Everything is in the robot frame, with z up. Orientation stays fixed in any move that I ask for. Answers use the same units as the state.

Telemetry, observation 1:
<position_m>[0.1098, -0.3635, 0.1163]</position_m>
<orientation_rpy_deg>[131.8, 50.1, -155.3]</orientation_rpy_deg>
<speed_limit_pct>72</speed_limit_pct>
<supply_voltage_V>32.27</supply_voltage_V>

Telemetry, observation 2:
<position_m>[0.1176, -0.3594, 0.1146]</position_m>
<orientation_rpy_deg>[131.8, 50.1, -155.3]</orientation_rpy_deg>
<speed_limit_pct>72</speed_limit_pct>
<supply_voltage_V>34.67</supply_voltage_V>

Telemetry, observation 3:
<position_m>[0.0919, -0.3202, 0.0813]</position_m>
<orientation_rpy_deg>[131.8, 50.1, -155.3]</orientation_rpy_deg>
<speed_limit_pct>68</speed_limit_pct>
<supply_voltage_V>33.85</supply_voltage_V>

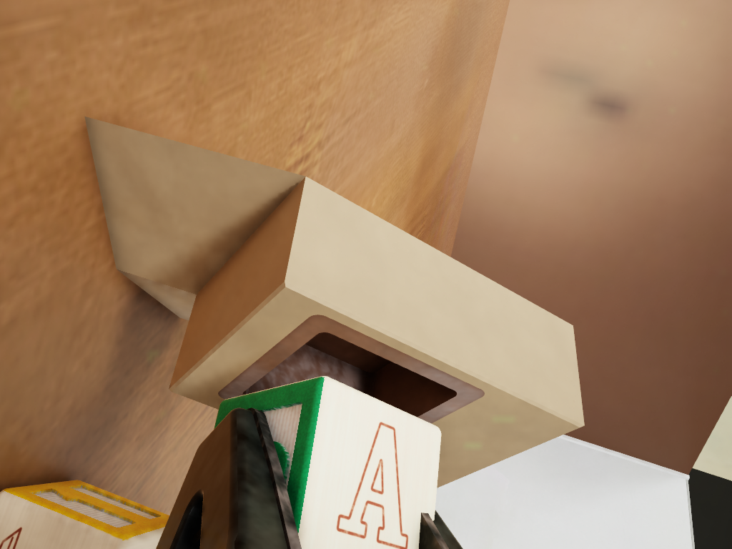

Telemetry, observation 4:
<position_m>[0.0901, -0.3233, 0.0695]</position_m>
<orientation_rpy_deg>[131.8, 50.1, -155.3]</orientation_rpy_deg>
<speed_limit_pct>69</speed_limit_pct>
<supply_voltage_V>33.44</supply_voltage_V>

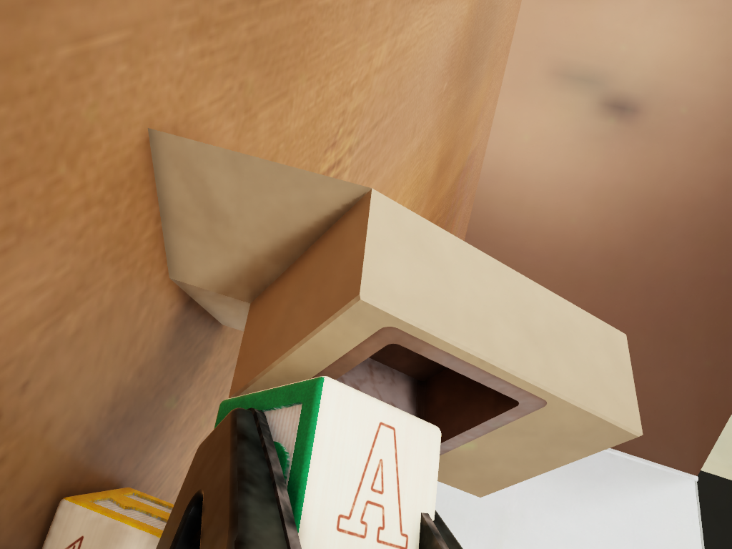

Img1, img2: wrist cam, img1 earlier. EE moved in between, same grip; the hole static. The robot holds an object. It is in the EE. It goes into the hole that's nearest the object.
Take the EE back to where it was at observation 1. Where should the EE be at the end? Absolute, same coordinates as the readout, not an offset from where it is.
[0.1098, -0.3635, 0.1163]
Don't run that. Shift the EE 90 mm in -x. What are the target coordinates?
[0.0001, -0.3233, 0.0695]
